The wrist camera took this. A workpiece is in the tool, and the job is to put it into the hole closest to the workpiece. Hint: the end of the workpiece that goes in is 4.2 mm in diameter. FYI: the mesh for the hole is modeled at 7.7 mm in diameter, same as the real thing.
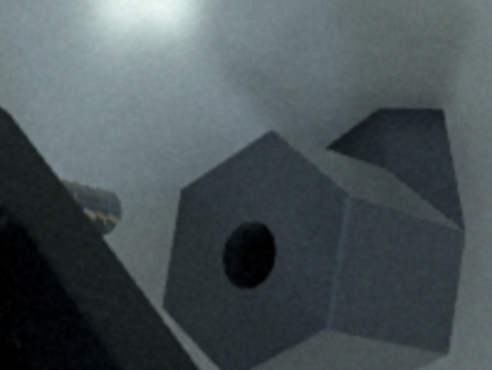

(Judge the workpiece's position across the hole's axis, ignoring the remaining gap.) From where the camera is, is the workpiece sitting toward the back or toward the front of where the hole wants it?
front

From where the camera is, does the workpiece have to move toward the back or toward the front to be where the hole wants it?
back

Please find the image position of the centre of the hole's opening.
(249, 255)

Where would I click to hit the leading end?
(112, 214)

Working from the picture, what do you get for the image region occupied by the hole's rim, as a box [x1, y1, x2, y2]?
[223, 221, 275, 289]

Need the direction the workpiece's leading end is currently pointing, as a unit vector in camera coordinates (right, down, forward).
[0.71, 0.15, 0.68]

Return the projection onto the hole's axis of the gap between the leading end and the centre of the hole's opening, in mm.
28.0

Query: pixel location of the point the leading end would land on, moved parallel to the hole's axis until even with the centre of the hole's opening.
(305, 263)
